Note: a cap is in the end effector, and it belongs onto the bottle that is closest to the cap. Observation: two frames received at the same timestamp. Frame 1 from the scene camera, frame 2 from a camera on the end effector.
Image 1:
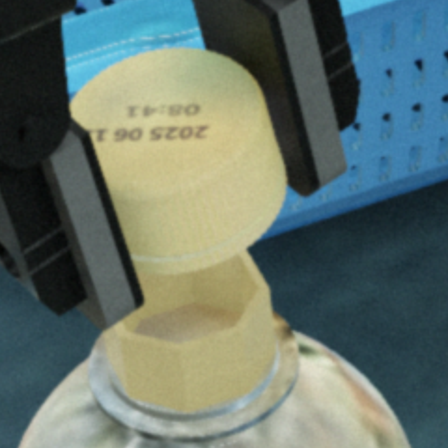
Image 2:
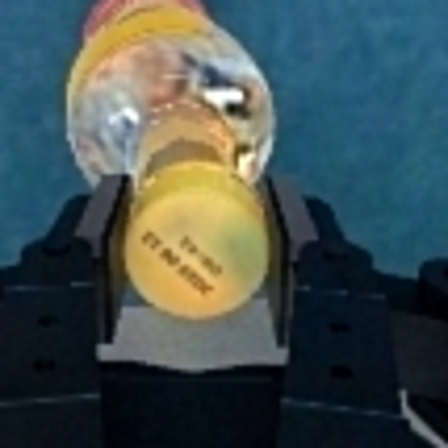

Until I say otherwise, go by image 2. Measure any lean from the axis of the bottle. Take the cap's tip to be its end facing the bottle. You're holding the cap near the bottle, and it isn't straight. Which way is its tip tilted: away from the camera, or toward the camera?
away
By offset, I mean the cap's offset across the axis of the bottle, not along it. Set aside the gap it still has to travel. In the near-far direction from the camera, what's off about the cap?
It's too far from the camera.
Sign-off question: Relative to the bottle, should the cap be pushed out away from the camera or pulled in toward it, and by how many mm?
In toward the camera, 2.8 mm
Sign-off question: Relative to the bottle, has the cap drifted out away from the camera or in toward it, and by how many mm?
Out away from the camera, 2.8 mm
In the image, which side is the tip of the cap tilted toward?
Right
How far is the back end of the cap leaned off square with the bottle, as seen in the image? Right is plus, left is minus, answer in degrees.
-6.7°
